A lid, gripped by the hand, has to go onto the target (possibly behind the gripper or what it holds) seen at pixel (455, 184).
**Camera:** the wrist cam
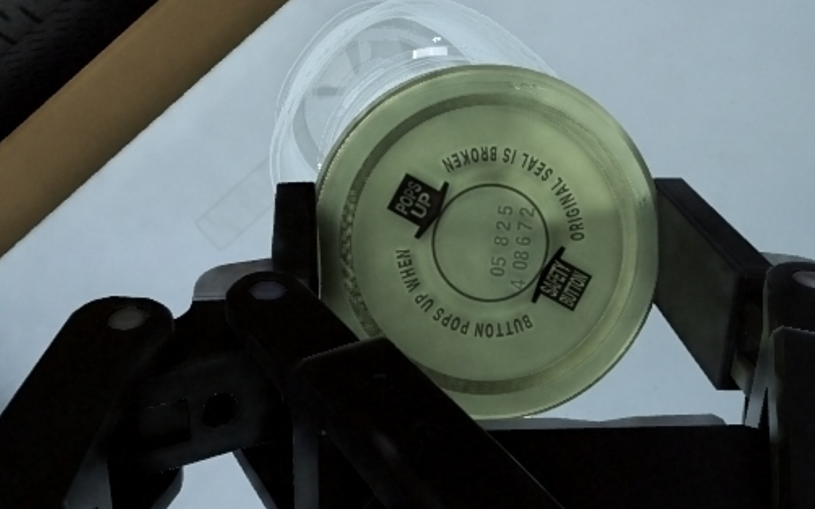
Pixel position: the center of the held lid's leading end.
[476, 234]

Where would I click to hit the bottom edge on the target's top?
[453, 307]

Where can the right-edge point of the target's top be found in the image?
[579, 183]

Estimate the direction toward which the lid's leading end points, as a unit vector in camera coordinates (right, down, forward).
[-0.05, 0.00, 1.00]

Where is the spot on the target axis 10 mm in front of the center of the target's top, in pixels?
[463, 193]

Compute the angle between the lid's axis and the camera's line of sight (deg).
15.4°

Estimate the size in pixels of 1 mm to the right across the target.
4.2

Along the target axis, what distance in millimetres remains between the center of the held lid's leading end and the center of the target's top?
34.8 mm

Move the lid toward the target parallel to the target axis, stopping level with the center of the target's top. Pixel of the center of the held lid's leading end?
[445, 196]

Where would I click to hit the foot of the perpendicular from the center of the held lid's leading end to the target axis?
[488, 220]

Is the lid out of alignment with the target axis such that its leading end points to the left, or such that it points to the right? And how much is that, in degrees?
left, 0.4°

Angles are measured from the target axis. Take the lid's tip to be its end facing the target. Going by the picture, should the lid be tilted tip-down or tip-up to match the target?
tip-up

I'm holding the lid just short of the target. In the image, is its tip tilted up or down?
Down

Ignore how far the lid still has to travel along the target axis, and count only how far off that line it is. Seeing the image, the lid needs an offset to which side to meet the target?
The right

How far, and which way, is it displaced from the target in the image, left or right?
2.2 mm left

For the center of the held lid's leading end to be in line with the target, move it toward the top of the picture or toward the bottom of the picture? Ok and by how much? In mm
up, 2.8 mm
